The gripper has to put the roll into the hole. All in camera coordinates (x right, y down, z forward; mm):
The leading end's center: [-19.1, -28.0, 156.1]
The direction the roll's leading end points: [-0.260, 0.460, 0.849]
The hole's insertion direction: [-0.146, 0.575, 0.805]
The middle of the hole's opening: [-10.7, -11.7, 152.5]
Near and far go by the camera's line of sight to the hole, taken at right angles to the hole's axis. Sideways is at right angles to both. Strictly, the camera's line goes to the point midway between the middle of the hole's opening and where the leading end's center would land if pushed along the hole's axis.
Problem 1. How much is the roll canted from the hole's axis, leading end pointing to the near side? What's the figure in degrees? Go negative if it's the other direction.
-7
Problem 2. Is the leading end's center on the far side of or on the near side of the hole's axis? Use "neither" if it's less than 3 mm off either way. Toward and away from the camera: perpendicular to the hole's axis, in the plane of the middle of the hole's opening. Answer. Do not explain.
Far side
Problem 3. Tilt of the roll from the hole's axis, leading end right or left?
Left
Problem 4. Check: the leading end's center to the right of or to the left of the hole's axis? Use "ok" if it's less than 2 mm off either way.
Left
